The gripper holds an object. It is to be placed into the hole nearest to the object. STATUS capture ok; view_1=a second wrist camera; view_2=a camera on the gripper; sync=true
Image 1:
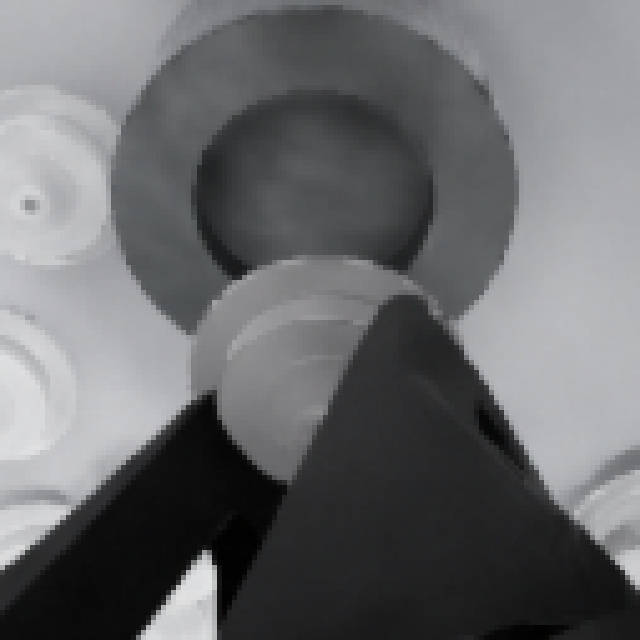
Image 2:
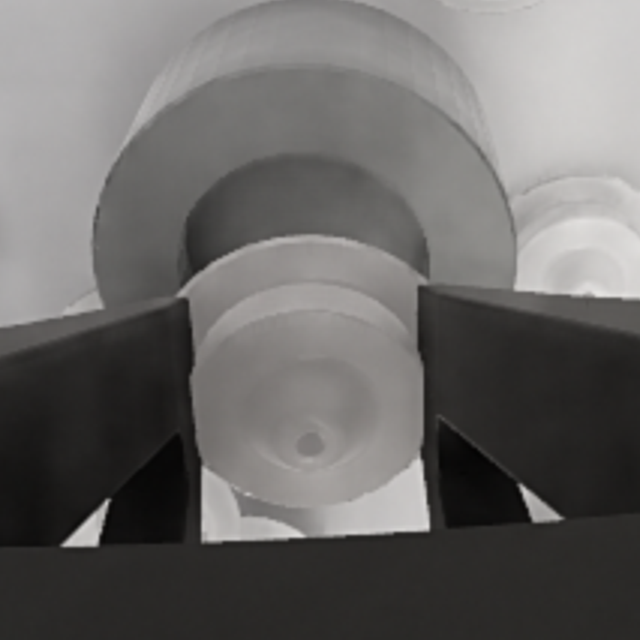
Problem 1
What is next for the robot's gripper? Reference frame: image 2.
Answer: Swing the object's back end 3 degrees left, pivoting on its leading end. Move the object 1.4 mm left and 6.3 mm farther from the camera. Then guide it straight in.
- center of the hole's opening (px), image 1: (313, 203)
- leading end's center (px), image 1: (327, 369)
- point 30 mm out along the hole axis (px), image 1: (312, 317)
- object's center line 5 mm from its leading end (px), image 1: (325, 395)
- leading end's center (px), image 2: (307, 369)
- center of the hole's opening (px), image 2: (302, 270)
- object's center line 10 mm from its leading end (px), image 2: (309, 433)
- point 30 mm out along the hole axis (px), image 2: (287, 422)
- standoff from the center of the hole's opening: 30.1 mm
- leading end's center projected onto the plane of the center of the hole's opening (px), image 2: (319, 223)
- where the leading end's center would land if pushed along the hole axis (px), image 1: (325, 248)

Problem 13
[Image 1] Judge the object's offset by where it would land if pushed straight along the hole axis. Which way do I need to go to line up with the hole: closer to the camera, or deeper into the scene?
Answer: Closer to the camera.

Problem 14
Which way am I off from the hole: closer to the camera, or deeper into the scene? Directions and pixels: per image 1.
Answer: Deeper into the scene.
